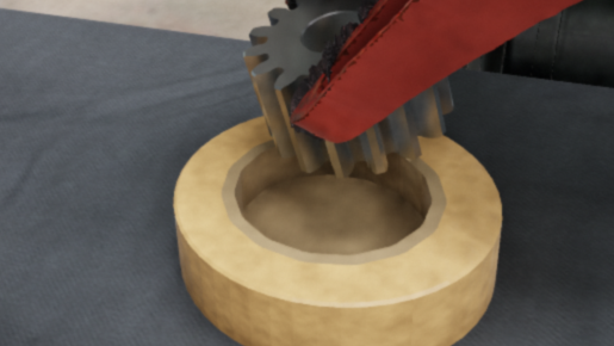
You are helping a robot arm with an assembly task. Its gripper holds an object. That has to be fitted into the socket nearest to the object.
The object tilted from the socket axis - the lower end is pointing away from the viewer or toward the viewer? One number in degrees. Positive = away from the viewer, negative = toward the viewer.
7

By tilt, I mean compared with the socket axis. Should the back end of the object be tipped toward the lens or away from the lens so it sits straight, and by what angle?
Away from the lens, 7°

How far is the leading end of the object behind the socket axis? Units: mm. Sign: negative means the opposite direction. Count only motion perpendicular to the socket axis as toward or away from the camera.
16.0

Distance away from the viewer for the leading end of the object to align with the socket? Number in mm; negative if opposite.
-16.0

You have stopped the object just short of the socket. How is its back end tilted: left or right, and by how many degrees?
Left, 12°

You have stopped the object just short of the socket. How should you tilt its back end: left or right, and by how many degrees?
Right, 12°

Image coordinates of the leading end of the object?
[358, 116]

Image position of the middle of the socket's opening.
[330, 190]

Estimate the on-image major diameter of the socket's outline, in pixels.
196 px

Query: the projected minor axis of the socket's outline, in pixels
117 px

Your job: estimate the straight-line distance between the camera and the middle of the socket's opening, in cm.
21.3 cm

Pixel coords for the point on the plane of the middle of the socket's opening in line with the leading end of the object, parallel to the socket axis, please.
[358, 151]

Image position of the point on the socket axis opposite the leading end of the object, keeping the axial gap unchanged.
[330, 154]

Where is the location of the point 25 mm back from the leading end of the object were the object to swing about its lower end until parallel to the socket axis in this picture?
[359, 22]

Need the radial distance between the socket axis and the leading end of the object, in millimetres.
17.2 mm
